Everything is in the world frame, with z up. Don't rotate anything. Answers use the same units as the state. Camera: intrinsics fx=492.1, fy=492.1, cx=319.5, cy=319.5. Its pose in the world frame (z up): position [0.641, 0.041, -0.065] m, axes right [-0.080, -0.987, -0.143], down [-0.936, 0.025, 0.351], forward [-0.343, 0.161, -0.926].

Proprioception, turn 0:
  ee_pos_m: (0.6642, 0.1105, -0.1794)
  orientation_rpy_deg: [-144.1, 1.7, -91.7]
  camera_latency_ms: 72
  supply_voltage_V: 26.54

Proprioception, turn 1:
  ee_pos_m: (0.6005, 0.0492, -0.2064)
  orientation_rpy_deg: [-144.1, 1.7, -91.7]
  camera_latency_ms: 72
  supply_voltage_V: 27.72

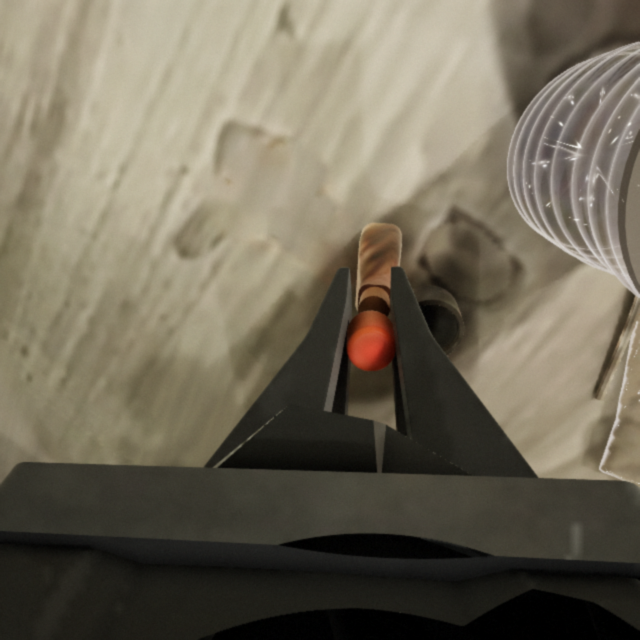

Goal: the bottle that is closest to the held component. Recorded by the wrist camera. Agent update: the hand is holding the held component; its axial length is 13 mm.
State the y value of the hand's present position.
0.0492 m

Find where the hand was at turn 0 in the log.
(0.6642, 0.1105, -0.1794)
